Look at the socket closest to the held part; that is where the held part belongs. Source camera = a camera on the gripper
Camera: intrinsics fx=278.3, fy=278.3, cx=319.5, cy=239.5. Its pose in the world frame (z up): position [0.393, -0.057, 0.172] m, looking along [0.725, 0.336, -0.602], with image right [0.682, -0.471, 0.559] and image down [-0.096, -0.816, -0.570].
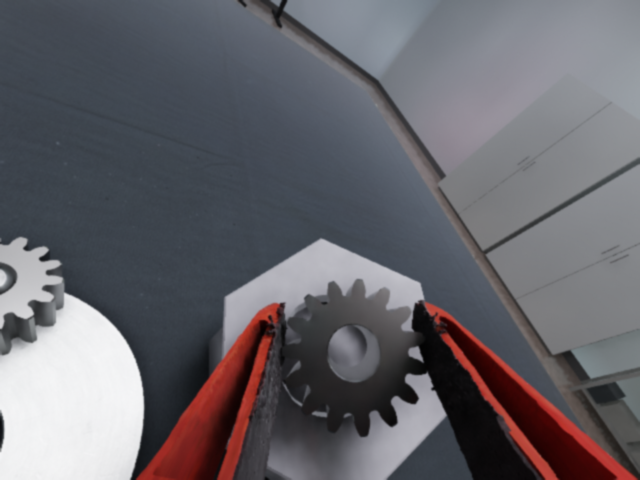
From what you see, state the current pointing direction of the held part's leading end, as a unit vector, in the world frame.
[0.67, 0.09, -0.73]

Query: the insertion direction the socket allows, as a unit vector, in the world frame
[0.54, 0.00, -0.84]

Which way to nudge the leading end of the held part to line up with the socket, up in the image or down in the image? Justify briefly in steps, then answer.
Leading end at [346, 345], socket at [333, 350]
Gap along the axis ≈ 6.1 mm
Pushed straight in, it lands at [343, 346]
Its miss has a component of 4.3 px up in the image
Scale that way ≈ 2.73 px/mm
Offset = 4.3 / 2.73 = 1.6 mm
Answer: Down

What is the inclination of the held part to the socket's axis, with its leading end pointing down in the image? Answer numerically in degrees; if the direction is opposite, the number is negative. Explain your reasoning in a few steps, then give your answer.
Leading end at [346, 345]
20 mm back along its center line: [352, 350]
If it were straight, that would be at [358, 339]
The difference has a component of 10.7 px down in the image
At about 3.46 px/mm, that's 10.7 / 3.46 = 3.1 mm
Its rear end leans asin(3.1 / 20) = 9° that way, so its leading end points up in the image
Answer: -9

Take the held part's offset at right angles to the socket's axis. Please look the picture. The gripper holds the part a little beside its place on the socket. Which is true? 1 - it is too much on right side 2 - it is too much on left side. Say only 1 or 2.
1

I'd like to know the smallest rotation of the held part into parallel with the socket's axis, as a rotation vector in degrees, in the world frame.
[-4, 10, -3]

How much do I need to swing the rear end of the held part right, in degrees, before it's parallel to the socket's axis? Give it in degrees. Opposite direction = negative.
+6

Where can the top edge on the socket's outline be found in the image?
[332, 293]

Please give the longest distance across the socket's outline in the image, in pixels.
124

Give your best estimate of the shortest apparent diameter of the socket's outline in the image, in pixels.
113

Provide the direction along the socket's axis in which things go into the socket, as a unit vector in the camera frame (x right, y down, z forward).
[-0.10, 0.43, 0.90]

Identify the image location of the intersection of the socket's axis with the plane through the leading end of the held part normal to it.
[336, 349]
